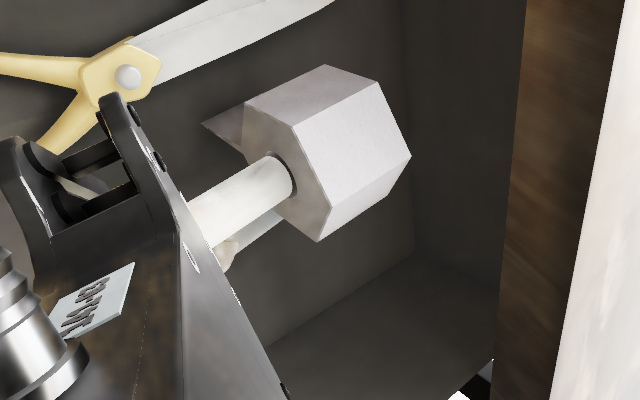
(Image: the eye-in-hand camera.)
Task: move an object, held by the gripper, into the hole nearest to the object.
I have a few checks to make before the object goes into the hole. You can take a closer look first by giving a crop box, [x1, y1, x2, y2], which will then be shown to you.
[170, 120, 310, 260]
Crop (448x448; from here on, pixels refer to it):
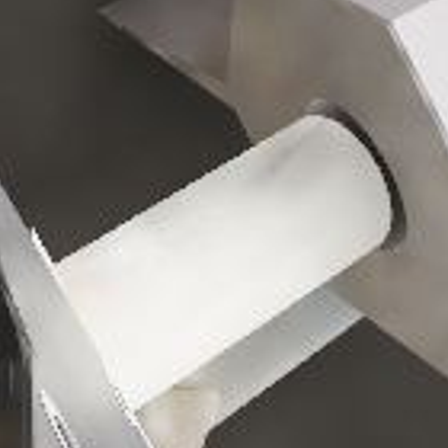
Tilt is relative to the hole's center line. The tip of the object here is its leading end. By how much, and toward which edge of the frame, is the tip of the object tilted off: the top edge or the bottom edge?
2° toward the top edge
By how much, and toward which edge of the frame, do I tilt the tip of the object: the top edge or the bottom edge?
2° toward the bottom edge
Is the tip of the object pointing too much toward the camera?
No
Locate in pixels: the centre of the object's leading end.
[340, 181]
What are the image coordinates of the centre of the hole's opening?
[354, 176]
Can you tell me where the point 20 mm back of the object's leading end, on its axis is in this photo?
[218, 259]
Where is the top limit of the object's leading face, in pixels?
[301, 118]
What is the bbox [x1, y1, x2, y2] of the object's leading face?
[291, 115, 392, 246]
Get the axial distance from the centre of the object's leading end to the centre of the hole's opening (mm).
1.6
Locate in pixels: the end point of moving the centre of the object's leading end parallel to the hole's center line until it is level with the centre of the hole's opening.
[351, 175]
